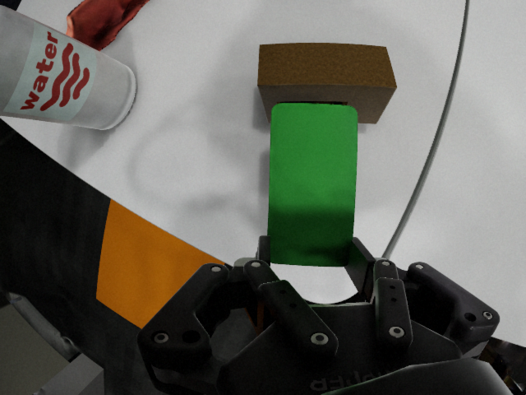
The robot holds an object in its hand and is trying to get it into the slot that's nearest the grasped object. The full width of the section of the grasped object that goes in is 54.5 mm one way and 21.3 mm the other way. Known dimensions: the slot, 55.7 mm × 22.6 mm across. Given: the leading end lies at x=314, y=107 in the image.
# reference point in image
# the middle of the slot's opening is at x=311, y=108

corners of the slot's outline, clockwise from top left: x=276, y=101, x=347, y=101, x=343, y=115, x=278, y=115
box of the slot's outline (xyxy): [276, 101, 347, 115]
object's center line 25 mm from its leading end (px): x=313, y=144
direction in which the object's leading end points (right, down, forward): [0.03, -0.99, -0.10]
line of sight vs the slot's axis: 59.5°
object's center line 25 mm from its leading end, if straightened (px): x=315, y=141
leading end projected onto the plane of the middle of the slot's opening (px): x=312, y=84
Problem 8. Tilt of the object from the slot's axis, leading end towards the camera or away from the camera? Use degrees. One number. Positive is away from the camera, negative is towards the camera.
-16.0
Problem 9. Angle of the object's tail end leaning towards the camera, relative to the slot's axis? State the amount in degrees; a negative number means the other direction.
-16.0
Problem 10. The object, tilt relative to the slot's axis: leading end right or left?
right
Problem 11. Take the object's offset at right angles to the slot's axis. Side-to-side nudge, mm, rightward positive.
-1.7 mm
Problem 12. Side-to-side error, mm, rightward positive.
1.7 mm
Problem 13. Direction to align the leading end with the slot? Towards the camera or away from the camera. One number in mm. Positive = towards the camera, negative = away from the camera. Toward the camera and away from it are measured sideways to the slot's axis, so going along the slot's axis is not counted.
-34.2
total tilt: 16.3°
